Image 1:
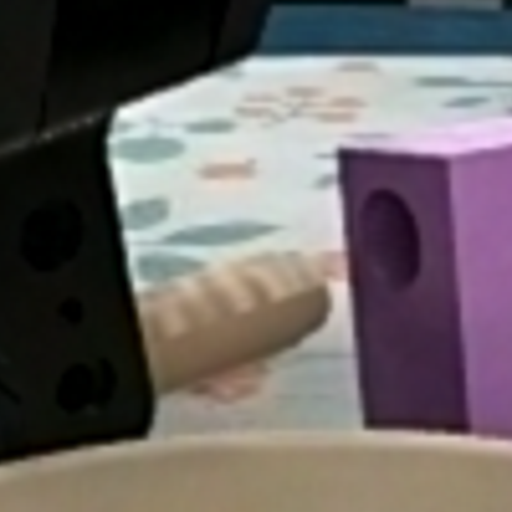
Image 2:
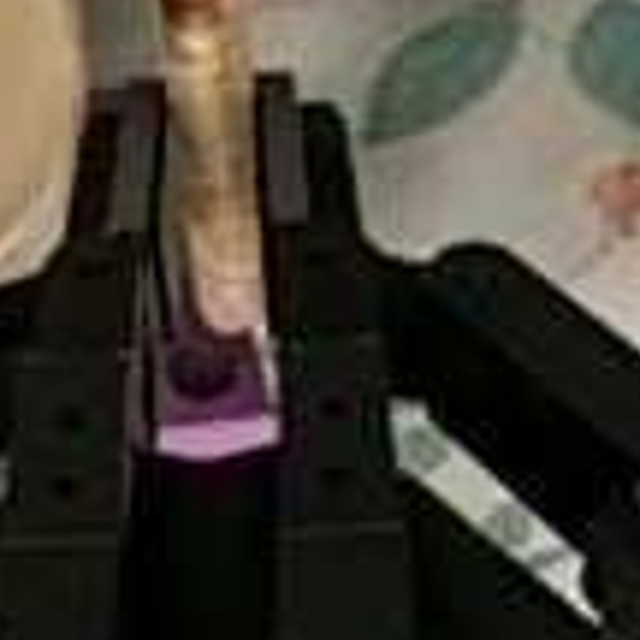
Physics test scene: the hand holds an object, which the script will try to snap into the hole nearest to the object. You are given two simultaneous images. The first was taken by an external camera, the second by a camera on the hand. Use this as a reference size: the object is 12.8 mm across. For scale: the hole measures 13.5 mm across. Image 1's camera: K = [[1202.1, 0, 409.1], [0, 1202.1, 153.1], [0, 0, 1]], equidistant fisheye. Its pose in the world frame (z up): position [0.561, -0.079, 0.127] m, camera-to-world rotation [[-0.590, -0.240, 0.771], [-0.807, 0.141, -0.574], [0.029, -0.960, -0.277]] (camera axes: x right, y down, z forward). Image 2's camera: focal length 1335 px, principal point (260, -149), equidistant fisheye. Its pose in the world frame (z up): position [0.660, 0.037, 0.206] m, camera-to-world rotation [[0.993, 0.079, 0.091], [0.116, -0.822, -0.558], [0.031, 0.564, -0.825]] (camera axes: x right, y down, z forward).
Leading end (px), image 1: (307, 289)
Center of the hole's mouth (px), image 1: (389, 240)
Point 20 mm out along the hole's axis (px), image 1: (251, 270)
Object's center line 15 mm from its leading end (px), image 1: (214, 321)
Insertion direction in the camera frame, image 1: [0.81, -0.14, 0.57]
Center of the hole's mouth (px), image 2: (201, 369)
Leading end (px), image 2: (235, 311)
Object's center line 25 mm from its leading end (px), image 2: (225, 220)
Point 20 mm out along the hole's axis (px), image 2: (211, 303)
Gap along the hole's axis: 9.0 mm
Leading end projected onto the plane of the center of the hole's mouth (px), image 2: (230, 340)
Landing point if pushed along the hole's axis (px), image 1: (365, 276)
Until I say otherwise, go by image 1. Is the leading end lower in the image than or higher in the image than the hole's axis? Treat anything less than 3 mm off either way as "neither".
Lower
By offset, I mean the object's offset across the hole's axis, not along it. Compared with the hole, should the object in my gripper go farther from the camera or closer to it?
It should go closer to the camera.
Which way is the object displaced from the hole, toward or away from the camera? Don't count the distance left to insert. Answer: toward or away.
away
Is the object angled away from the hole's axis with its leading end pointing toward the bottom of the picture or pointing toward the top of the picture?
Up
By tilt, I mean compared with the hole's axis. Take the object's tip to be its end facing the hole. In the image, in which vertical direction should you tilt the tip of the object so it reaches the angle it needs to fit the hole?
Down
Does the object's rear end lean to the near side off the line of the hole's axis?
Yes
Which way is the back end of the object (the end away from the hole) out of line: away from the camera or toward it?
Toward it
